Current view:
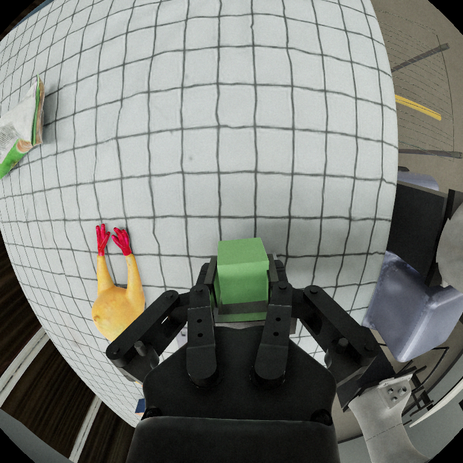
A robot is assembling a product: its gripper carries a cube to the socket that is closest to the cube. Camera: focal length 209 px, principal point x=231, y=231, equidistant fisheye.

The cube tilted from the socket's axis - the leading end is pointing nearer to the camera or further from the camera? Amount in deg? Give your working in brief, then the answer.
Leading end at x=243, y=287
30 mm back along its center line: x=241, y=256
If it were straight, that would be at x=241, y=255
The difference has a component of 1.4 px nearer to the camera
At about 0.59 px/mm, that's 1.4 / 0.59 = 2.4 mm
Its rear end leans asin(2.4 / 30) = 5° that way, so its leading end points further from the camera
Answer: further, 5°
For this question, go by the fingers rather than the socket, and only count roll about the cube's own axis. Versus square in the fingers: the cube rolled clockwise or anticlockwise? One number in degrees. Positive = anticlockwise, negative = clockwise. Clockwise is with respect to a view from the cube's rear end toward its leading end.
6
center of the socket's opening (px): x=243, y=297
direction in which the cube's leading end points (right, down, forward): [0.08, 0.91, 0.41]
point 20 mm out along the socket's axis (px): x=241, y=276
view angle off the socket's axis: 52°
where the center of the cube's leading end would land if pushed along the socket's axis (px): x=244, y=293
